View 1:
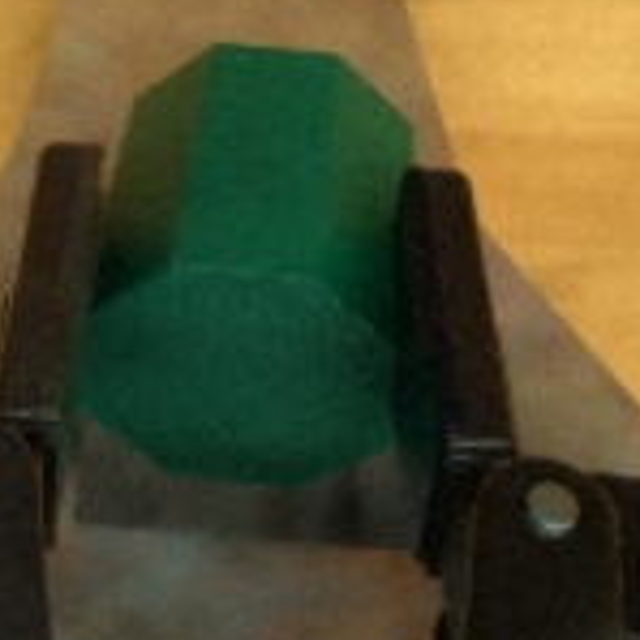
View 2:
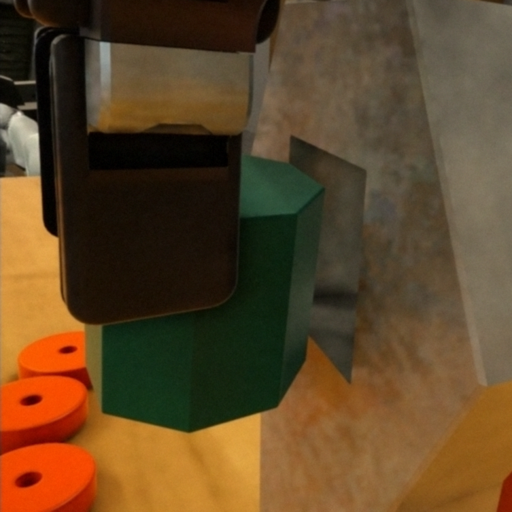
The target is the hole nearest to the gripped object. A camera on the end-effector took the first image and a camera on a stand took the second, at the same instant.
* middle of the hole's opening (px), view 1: (242, 393)
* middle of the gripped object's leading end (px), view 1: (248, 356)
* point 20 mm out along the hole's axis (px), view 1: (266, 292)
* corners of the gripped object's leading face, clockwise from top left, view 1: (199, 242), (327, 256), (307, 493), (155, 475)
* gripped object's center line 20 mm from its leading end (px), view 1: (254, 251)
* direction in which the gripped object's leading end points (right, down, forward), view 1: [-0.03, 0.80, 0.59]
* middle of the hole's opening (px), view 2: (317, 247)
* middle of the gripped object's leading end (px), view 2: (298, 262)
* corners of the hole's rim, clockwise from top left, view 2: (290, 134), (366, 170), (350, 385), (282, 302)
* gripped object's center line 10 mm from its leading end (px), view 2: (251, 269)
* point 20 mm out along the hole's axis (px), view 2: (217, 256)
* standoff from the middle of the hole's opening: 3.9 mm
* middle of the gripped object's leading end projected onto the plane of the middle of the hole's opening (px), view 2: (316, 260)
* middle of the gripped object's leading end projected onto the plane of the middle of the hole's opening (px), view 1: (244, 375)
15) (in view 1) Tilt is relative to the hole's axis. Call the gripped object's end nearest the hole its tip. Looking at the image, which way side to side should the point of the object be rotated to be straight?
Left
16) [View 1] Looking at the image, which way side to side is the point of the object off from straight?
Right
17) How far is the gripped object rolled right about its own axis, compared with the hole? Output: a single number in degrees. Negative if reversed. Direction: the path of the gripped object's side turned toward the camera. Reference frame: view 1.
-6.4
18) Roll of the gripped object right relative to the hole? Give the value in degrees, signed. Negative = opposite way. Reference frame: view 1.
-6.4
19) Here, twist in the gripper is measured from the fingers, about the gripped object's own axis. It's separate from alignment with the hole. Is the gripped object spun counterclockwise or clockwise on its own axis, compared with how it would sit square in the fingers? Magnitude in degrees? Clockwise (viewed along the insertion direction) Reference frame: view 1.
6.1° clockwise
